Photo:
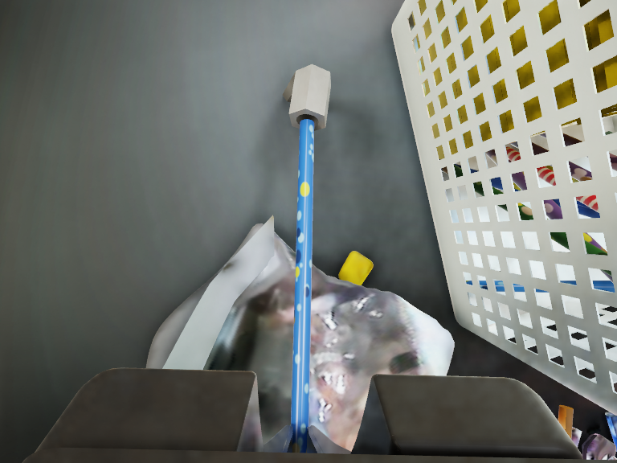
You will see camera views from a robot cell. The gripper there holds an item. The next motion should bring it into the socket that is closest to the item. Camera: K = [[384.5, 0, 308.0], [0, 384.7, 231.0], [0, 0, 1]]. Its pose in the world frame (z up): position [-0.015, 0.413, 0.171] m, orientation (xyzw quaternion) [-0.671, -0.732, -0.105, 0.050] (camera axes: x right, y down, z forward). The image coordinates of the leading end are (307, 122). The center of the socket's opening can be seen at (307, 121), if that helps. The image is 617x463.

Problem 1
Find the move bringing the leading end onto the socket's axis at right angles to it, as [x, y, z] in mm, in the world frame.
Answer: [-0.3, 0.0, 0.7]
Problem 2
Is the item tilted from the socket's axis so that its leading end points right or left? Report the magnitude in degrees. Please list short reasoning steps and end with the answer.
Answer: Leading end at (307, 122)
50 mm back along its center line: (304, 222)
If it were straight, that would be at (292, 220)
The difference has a component of 12.2 px right
At about 2.28 px/mm, that's 12.2 / 2.28 = 5.4 mm
Its back end leans asin(5.4 / 50) = 6° that way, so its leading end points left
So: Left, 6°
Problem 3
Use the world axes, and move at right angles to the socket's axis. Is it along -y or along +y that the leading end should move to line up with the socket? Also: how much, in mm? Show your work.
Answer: Move right ≈ 0.1 mm, along [0.05, 0.98, 0.18]
Move farther from the camera ≈ -0.7 mm, along [0.37, 0.15, -0.92]
y: 0.1 × 0.98 + -0.7 × 0.15 = 0.0 mm
So: 0.0 mm
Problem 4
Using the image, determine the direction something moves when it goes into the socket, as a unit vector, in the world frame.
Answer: [-0.93, 0.12, -0.36]
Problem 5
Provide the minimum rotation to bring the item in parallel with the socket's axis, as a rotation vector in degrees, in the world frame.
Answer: [2, 0, -6]
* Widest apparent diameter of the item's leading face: 14 px
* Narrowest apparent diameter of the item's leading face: 8 px
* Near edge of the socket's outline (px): (308, 114)
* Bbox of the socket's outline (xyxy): [296, 114, 318, 127]
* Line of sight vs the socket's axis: 56°
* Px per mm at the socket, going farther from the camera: 1.2
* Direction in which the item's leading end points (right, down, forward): [0.02, -0.96, 0.29]
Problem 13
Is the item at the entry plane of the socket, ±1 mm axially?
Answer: Yes
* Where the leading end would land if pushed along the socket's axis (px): (307, 121)
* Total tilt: 6°
